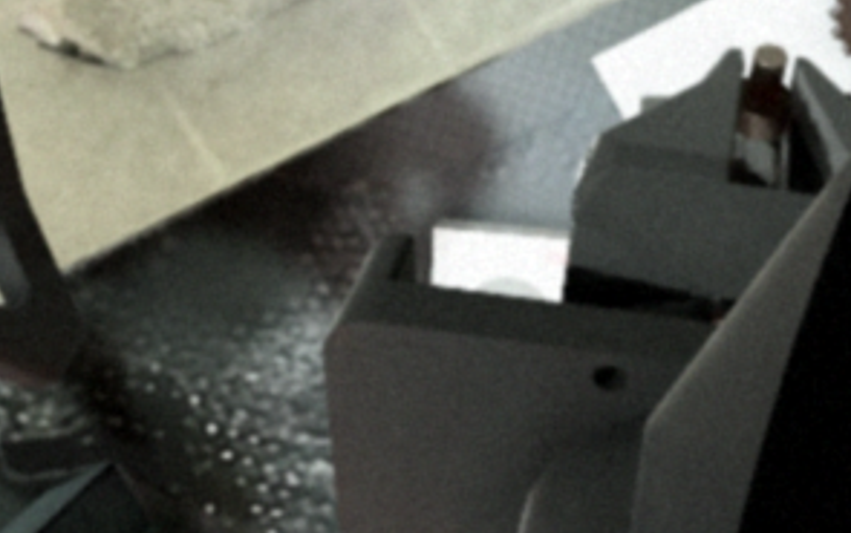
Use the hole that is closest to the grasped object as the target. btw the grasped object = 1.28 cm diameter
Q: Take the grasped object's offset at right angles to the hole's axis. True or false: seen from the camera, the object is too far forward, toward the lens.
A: True
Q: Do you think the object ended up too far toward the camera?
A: Yes
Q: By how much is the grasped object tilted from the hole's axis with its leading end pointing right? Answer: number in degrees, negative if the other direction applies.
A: -1
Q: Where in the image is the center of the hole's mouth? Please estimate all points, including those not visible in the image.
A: [747, 163]
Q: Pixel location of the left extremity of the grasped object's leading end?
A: [729, 113]
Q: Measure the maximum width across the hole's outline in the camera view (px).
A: 66 px
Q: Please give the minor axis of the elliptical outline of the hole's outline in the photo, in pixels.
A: 51 px
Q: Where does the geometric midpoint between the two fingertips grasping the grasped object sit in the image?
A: [764, 77]
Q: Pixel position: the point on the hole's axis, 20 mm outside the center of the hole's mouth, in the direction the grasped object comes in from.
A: [758, 104]
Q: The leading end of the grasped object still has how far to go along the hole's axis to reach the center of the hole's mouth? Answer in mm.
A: 18.6 mm
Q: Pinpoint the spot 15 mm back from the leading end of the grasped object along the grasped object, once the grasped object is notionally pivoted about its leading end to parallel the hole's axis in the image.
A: [767, 70]
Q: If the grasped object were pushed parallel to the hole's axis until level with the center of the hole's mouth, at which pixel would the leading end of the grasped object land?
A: [747, 174]
